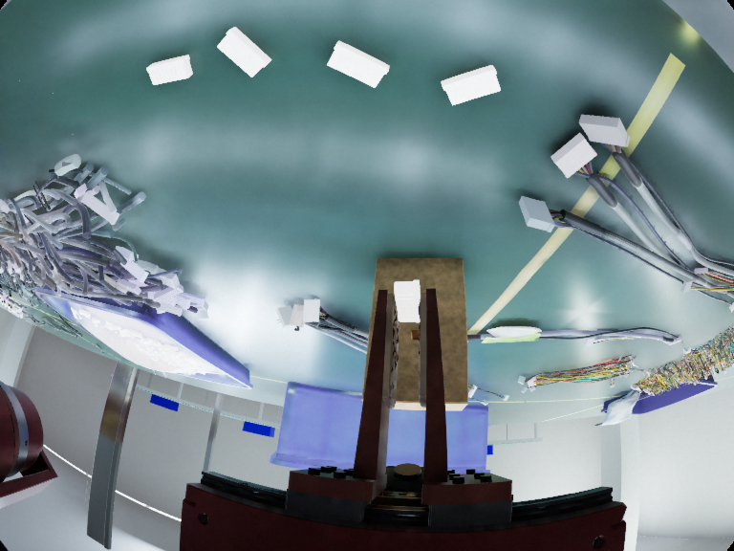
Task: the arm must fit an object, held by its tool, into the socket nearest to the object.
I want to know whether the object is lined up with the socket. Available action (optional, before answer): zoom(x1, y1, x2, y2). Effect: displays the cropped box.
zoom(360, 260, 490, 390)
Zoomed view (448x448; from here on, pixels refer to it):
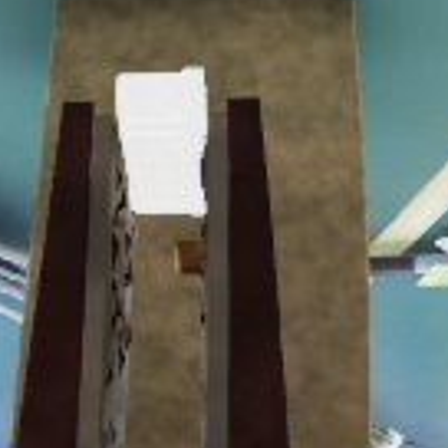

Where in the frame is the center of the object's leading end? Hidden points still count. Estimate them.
(170, 200)

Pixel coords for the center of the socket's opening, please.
(208, 257)

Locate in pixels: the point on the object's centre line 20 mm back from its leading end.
(160, 88)

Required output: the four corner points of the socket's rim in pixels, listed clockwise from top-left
(176, 240), (241, 241), (240, 275), (175, 274)

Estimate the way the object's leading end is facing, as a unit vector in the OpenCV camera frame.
[0.16, 0.70, 0.70]

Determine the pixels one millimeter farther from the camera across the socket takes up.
5.9

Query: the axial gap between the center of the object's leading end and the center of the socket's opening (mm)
40.7 mm

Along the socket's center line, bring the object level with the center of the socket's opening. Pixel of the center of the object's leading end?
(181, 308)

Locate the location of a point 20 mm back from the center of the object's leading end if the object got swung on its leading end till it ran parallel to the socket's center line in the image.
(162, 121)

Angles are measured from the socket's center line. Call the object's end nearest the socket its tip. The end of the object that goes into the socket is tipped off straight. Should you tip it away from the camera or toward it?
away

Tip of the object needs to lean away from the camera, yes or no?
Yes

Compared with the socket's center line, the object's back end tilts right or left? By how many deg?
0°

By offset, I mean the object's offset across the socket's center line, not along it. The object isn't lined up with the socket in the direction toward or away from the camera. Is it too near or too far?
Too near

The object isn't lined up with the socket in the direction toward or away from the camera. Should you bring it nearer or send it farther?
Farther
